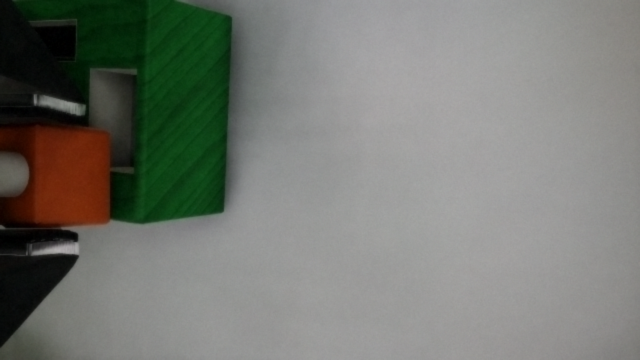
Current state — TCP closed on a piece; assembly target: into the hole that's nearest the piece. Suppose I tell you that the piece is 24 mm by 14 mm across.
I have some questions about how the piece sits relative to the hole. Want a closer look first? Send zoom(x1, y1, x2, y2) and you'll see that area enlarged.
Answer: zoom(0, 0, 330, 330)
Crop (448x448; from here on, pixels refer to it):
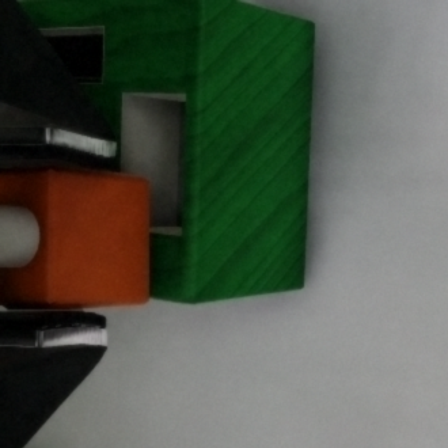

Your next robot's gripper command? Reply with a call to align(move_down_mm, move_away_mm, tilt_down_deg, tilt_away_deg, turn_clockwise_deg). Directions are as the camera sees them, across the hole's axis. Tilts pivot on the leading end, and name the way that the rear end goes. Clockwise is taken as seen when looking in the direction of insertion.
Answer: align(-14.7, -3.8, 4, 1, 7)

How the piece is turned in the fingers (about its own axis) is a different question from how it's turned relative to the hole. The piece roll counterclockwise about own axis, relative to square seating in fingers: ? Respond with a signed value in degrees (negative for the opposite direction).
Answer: +3.5

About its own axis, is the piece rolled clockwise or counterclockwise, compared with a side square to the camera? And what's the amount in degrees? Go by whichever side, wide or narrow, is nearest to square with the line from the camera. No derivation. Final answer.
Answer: 3.9° counterclockwise

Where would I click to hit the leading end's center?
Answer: [128, 242]

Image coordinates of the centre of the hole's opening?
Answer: [148, 163]

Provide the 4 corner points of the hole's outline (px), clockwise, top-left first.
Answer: [118, 90], [184, 91], [179, 237], [114, 230]

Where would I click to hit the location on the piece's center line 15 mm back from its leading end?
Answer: [64, 239]

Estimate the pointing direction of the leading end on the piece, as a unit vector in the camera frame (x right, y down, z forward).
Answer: [0.45, 0.03, 0.89]

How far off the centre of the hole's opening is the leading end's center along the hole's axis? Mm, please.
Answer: 1.5 mm

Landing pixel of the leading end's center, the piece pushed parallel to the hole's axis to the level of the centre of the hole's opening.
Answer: [134, 241]
